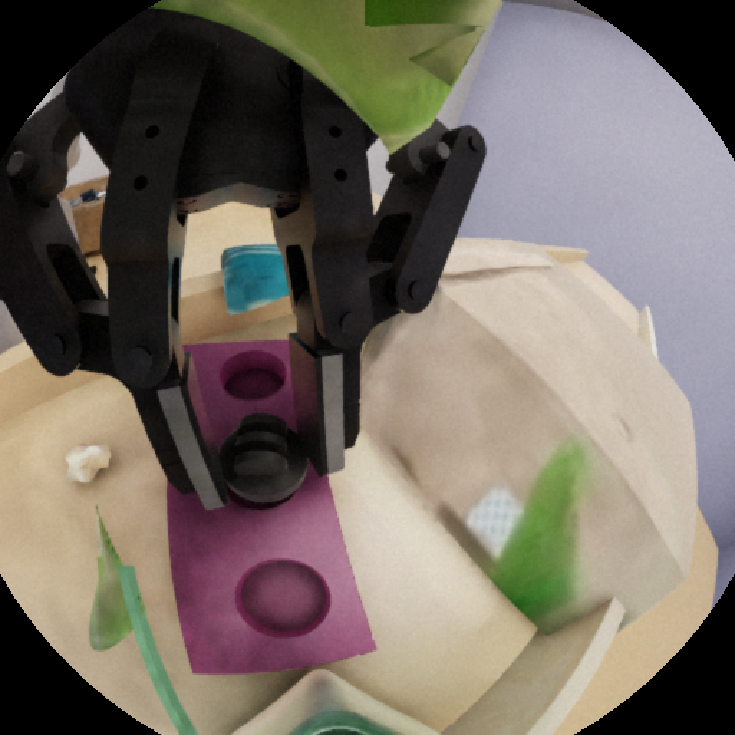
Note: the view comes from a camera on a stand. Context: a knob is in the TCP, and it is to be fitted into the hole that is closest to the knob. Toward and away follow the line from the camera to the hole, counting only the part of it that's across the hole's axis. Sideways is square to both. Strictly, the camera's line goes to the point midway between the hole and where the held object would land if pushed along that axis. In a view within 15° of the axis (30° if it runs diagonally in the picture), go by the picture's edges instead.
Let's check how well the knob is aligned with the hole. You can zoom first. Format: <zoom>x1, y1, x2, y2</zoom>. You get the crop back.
<zoom>160, 380, 350, 570</zoom>
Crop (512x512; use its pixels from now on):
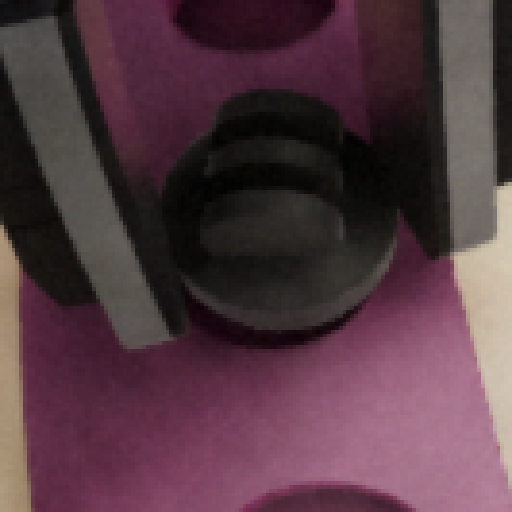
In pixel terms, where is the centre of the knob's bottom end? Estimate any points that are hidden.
[282, 233]
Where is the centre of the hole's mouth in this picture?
[269, 248]
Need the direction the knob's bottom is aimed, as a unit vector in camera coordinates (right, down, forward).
[-0.23, 0.69, 0.69]
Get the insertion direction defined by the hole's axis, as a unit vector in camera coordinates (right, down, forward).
[-0.24, 0.64, 0.73]
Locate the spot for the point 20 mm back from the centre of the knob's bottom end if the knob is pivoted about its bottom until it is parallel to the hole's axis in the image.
[270, 163]
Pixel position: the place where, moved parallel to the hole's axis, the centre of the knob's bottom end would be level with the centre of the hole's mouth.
[285, 250]
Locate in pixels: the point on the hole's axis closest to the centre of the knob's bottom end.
[265, 230]
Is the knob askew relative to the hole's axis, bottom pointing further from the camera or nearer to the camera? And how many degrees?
Nearer, 3°
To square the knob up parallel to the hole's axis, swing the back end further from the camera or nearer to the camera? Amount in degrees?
Nearer, 3°
